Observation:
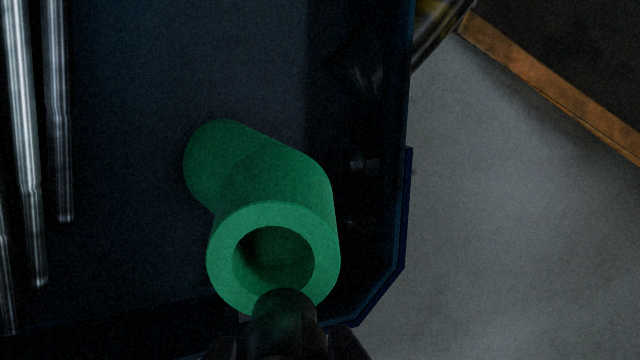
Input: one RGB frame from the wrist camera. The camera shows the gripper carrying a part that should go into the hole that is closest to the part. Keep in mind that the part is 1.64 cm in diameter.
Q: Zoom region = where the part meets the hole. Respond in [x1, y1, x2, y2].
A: [170, 110, 420, 360]
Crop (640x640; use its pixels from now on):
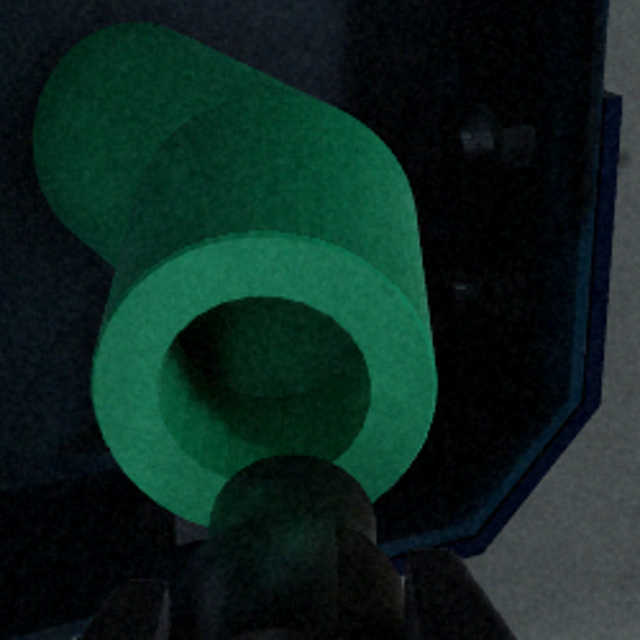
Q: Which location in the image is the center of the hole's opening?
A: (264, 392)
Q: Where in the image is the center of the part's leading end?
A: (292, 522)
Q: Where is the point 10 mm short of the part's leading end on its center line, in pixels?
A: (290, 600)
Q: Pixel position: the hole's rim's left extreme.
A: (156, 388)
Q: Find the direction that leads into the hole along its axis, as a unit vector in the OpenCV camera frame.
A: [-0.03, -0.38, 0.92]
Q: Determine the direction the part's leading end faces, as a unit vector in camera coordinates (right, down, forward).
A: [-0.03, -0.37, 0.93]
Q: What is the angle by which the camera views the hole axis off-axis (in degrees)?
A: 29°
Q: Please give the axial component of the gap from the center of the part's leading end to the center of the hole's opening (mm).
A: 15 mm
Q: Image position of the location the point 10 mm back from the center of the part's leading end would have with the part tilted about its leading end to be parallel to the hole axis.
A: (290, 602)
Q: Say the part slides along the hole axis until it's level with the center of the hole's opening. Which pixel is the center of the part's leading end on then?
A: (295, 418)
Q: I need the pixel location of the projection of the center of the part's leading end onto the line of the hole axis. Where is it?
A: (257, 493)
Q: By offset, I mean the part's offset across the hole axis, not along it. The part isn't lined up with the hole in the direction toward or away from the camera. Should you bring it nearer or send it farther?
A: Nearer
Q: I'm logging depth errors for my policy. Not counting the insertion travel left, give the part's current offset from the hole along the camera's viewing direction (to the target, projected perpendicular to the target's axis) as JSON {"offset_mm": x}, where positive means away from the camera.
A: {"offset_mm": 2}
